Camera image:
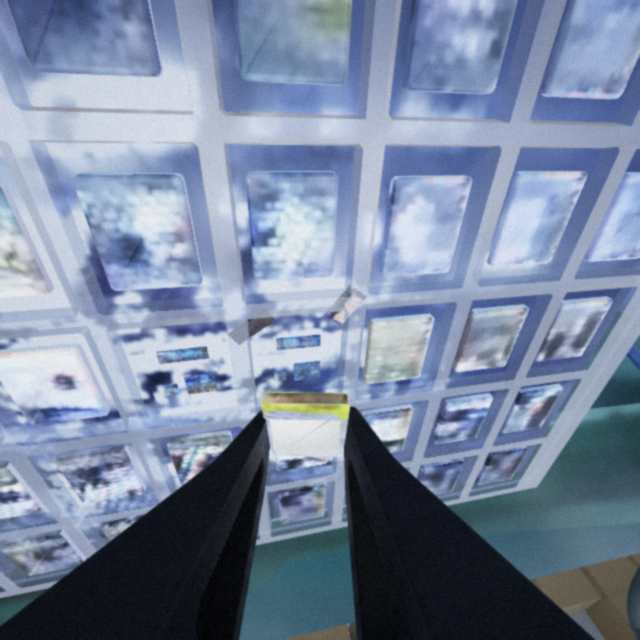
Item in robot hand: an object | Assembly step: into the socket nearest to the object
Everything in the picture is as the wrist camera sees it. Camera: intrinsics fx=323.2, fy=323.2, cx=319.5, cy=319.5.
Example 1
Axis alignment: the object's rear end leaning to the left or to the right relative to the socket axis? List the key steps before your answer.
Leading end at x=307, y=419
10 mm back along its center line: x=306, y=448
If it were straight, that would be at x=312, y=444
The difference has a component of 7.6 px to the left
At about 3.23 px/mm, that's 7.6 / 3.23 = 2.4 mm
Its rear end leans asin(2.4 / 10) = 14° that way, so its leading end points to the right
=> Left

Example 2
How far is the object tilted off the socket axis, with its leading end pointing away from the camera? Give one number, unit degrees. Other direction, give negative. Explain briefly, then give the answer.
If it were straight, the object would be seen about 50° from end-on
It's seen about 59° from end-on
Its rear end leans 59 - 50 = 9° further from the camera, so its leading end points nearer to the camera
=> -9

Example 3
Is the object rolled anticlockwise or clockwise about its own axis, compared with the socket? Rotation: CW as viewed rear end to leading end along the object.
Anticlockwise

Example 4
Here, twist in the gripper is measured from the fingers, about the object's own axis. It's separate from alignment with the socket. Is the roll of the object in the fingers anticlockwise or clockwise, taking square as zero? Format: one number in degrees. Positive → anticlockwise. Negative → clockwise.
3

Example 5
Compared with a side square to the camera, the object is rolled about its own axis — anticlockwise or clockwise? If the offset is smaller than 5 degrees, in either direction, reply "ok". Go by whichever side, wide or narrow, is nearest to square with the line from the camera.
ok

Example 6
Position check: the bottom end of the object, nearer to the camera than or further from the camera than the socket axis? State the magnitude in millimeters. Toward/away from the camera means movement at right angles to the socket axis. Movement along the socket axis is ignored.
4.8 mm further

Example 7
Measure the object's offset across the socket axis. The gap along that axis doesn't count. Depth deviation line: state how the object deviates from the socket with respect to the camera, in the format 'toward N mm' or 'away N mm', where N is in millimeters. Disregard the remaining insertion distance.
away 4.8 mm

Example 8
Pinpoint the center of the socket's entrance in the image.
x=299, y=366

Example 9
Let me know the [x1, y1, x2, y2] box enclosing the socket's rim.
[244, 310, 349, 414]

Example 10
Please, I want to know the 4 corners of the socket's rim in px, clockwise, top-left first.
x=244, y=319, x=349, y=310, x=341, y=403, x=255, y=414

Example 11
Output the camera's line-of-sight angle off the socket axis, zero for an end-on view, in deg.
41

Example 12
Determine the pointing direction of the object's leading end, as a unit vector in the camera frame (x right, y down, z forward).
[0.02, -0.67, 0.74]

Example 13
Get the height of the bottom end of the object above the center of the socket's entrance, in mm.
21.6

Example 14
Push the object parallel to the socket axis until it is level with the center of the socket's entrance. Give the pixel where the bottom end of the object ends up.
x=298, y=376

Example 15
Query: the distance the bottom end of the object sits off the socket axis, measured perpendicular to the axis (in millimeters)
5.0
